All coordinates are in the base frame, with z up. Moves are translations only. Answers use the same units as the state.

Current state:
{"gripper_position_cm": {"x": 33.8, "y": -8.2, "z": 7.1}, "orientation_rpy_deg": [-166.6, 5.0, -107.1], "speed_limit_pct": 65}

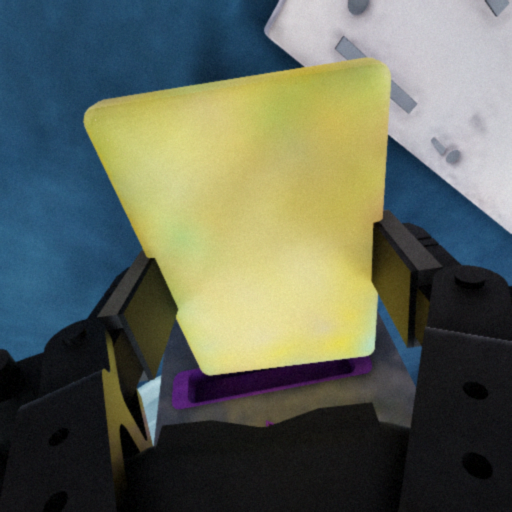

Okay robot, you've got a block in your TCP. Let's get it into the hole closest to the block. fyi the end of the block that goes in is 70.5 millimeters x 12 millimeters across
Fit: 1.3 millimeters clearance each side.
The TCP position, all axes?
{"x": 33.8, "y": -8.2, "z": 7.1}

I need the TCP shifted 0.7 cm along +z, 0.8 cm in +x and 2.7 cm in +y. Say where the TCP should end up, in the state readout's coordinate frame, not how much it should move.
{"x": 34.6, "y": -5.5, "z": 7.8}
